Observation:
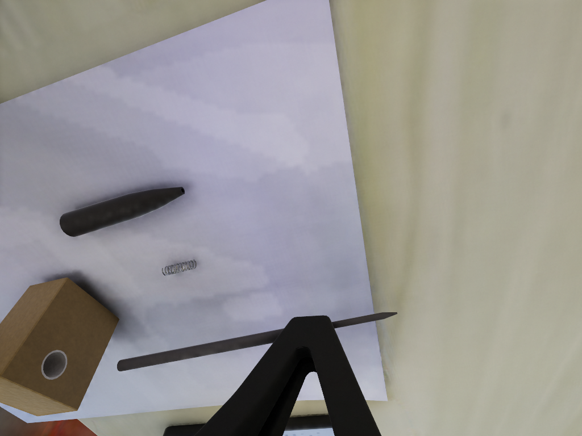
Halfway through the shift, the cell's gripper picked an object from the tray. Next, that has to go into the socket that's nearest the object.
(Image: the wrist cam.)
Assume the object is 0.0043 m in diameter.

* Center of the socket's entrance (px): (54, 364)
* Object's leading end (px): (120, 365)
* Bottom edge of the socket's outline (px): (53, 377)
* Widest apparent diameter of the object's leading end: 12 px
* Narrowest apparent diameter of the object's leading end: 8 px
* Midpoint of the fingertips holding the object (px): (312, 322)
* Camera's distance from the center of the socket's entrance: 17.2 cm
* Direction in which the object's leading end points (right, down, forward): [-0.96, 0.24, 0.14]
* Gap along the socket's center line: 0.030 m
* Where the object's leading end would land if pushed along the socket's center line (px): (59, 375)
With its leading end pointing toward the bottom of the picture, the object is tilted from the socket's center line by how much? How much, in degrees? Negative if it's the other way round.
1
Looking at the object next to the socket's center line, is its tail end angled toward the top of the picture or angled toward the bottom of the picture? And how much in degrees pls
Up, 1°
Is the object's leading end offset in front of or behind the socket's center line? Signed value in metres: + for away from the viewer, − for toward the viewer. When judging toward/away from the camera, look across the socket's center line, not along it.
0.003
